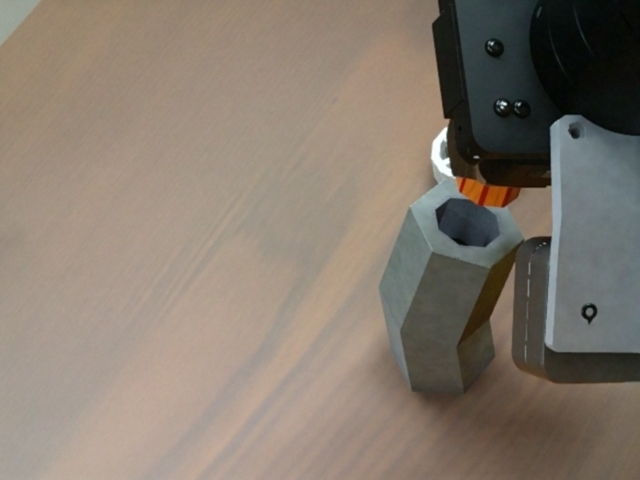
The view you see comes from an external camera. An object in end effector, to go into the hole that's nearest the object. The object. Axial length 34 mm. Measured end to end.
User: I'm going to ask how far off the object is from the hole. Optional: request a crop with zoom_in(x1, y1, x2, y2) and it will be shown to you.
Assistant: zoom_in(370, 120, 530, 280)
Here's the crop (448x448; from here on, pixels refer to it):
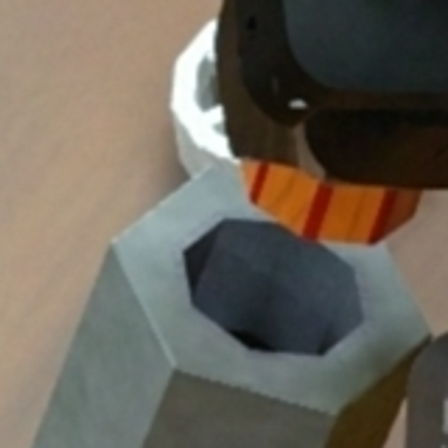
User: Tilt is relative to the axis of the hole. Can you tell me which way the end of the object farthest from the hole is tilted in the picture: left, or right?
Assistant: Left
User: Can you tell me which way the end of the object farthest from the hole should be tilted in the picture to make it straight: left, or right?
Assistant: Right
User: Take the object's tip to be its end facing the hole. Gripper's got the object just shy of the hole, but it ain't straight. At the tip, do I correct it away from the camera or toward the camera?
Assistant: Away
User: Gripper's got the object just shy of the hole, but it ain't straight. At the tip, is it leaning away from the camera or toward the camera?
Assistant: Toward
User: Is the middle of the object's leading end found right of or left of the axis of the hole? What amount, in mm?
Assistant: Right, 1.3 mm
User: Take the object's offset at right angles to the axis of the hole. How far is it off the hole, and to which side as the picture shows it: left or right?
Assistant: 1.3 mm to the right
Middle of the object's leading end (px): (325, 188)
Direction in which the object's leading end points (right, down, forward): [-0.22, 0.75, 0.63]
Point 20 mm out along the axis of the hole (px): (318, 176)
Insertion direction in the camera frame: [-0.24, 0.67, 0.71]
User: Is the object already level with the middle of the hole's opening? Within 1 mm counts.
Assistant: No
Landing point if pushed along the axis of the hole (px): (279, 298)
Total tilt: 6°
